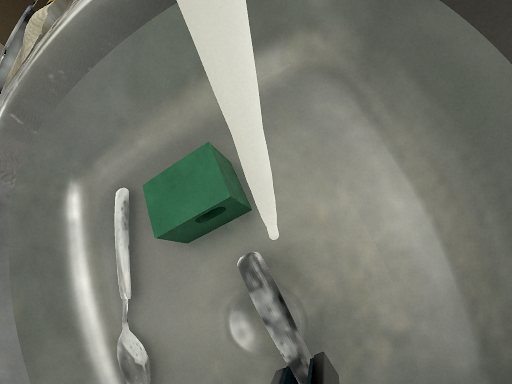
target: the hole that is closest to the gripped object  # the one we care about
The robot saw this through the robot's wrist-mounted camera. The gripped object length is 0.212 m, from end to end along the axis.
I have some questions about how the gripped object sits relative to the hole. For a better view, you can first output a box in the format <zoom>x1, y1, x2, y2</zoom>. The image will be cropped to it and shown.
<zoom>140, 164, 360, 384</zoom>
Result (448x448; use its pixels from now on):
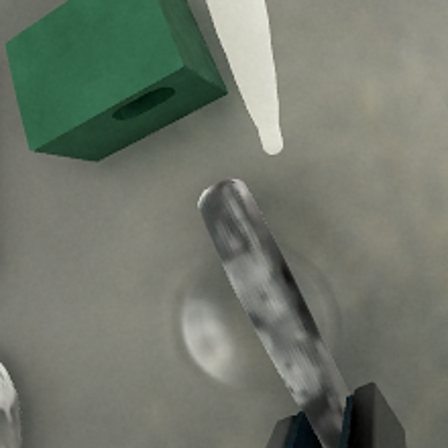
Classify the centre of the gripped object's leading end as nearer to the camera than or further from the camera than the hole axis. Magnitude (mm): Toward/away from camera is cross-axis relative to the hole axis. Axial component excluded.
Further, 3.2 mm
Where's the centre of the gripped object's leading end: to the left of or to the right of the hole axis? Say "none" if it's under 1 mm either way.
Right
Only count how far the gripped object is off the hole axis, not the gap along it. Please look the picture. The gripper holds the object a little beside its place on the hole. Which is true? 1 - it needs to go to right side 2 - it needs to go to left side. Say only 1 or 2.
2
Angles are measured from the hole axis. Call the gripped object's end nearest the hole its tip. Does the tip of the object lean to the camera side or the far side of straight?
It leans to the far side, by 7°.
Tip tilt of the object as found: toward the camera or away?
As found, the tip is tilted 7° away from the camera.
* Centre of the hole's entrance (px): (143, 104)
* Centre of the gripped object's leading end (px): (216, 185)
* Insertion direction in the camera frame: [-0.39, -0.84, 0.38]
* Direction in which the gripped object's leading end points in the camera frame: [-0.42, -0.77, 0.48]
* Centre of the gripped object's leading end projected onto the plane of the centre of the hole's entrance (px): (179, 94)
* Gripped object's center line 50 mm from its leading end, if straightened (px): (285, 342)
